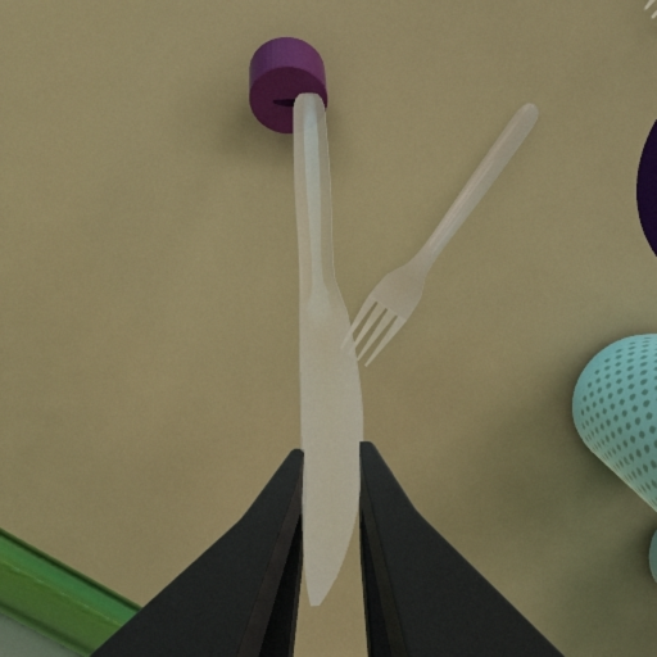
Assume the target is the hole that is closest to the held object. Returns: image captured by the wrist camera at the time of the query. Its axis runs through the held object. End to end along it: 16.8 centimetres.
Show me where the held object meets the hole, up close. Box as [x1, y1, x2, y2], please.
[230, 20, 410, 200]
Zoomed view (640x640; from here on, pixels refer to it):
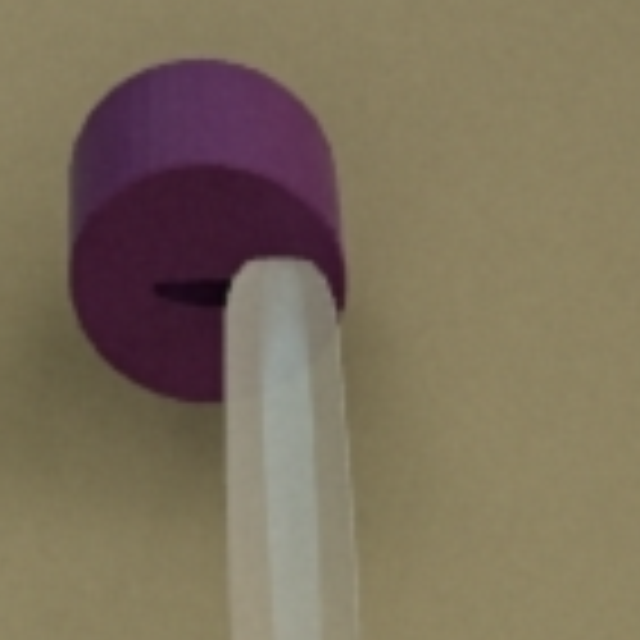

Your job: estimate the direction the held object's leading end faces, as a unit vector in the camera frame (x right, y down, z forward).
[-0.06, -0.88, 0.47]

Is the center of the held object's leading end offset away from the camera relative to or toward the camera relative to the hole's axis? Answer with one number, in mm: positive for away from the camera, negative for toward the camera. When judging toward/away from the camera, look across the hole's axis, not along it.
-6.2

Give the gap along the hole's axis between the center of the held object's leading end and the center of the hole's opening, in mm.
2.9 mm

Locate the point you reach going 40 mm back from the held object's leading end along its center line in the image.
[293, 522]

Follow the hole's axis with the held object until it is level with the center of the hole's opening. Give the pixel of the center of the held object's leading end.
[276, 241]

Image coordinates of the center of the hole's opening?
[209, 293]

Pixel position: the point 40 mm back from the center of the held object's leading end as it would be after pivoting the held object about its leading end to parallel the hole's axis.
[298, 545]

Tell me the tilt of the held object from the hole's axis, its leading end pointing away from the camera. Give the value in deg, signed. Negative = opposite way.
4.3

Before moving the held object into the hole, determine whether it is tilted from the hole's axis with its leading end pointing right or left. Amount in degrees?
right, 0.6 degrees

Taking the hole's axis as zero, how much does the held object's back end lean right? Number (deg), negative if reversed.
-0.6

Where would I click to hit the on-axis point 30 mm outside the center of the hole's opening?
[219, 497]

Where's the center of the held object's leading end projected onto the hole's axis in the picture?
[210, 312]

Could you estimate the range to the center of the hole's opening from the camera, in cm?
20.1 cm

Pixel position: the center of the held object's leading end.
[277, 260]

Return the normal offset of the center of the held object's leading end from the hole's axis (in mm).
9.9 mm
